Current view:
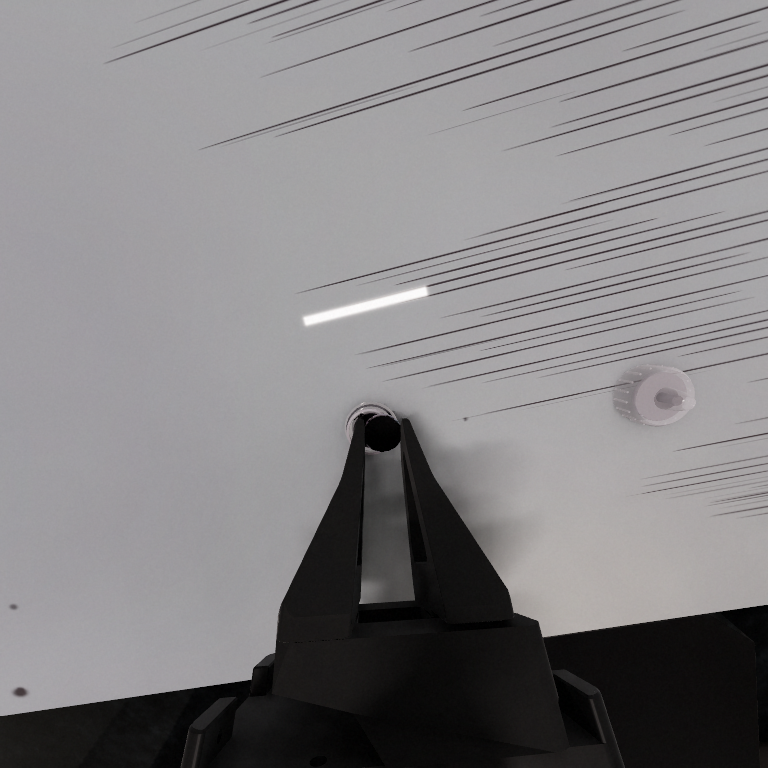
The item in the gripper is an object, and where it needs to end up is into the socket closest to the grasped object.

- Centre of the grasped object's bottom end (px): (382, 431)
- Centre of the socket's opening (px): (370, 432)
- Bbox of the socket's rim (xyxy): [349, 411, 391, 452]
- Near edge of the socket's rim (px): (374, 412)
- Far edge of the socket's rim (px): (366, 451)
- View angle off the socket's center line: 20°
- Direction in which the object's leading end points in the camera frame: [-0.06, -0.19, 0.98]
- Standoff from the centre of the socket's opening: 2.7 mm
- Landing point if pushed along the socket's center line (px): (382, 430)
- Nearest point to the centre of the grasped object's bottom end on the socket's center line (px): (369, 433)

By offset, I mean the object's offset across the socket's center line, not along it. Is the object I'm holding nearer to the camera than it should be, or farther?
It's nearer than it should be.

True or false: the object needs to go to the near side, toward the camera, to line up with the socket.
False
